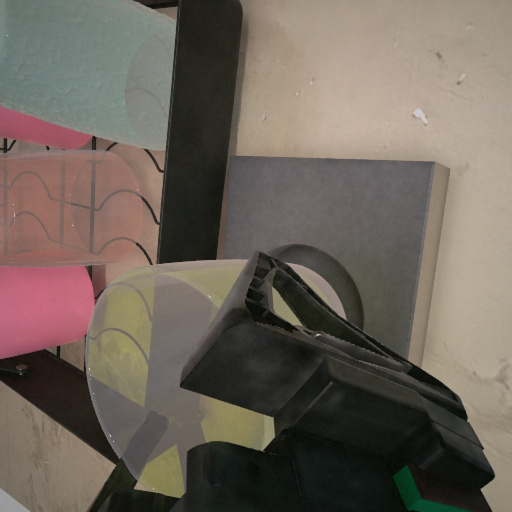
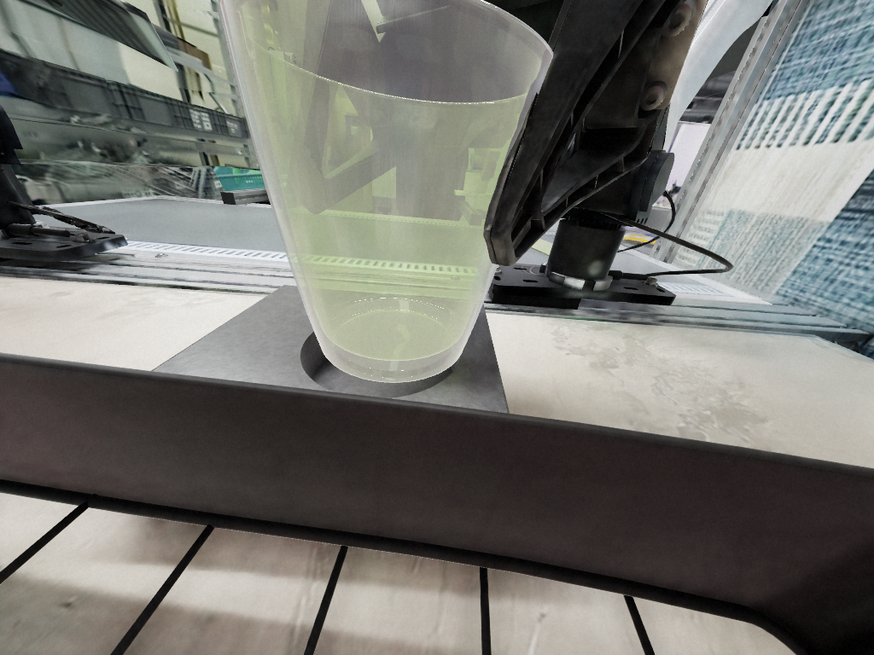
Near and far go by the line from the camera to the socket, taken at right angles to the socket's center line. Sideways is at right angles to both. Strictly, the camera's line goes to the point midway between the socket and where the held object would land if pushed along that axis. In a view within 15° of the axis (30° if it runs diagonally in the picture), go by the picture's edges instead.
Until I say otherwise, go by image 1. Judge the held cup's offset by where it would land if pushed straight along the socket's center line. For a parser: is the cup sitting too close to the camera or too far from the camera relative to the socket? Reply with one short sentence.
It is too far from the camera.
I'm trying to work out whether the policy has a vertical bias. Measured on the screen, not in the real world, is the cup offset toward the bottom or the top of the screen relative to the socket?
Bottom
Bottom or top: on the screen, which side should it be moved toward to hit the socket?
top
